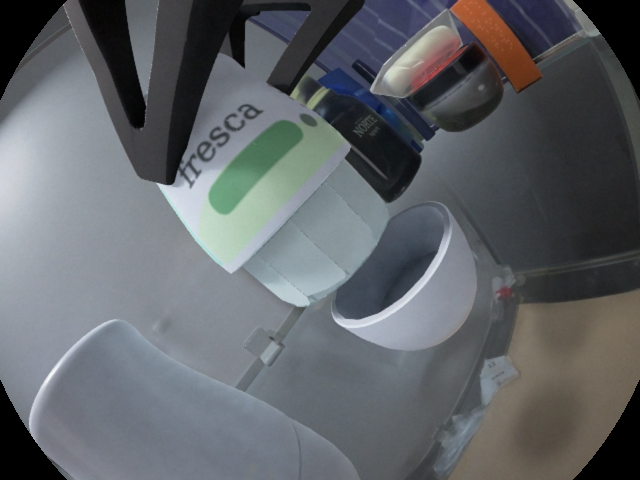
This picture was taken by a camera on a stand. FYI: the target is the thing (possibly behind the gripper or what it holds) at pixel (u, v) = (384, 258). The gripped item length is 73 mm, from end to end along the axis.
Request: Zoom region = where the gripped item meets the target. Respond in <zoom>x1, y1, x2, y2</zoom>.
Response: <zoom>190, 20, 560, 390</zoom>
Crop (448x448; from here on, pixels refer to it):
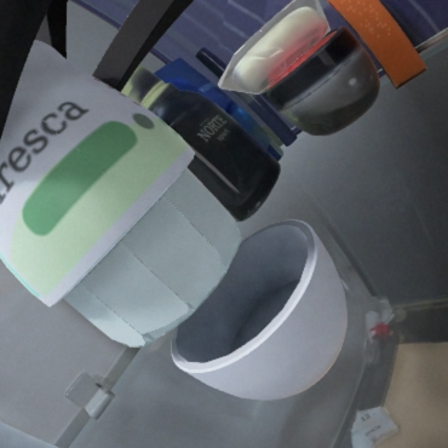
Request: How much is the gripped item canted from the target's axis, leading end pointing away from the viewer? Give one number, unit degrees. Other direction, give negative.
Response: 3
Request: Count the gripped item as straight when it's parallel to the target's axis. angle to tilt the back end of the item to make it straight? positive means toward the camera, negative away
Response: -3°
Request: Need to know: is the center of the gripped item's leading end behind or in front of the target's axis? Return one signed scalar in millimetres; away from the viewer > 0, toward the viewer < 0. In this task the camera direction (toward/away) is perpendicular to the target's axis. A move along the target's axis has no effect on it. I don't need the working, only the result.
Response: 3.0
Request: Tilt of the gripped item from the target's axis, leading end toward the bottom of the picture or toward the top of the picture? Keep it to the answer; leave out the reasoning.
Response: Down
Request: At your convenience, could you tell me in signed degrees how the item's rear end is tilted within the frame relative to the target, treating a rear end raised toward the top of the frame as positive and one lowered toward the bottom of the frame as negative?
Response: +2°
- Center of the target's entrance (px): (235, 288)
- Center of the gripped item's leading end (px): (175, 280)
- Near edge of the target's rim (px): (276, 317)
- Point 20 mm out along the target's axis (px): (184, 240)
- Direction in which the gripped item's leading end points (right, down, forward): [0.71, 0.67, 0.23]
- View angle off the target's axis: 65°
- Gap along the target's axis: 13.5 mm
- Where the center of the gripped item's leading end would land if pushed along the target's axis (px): (209, 310)
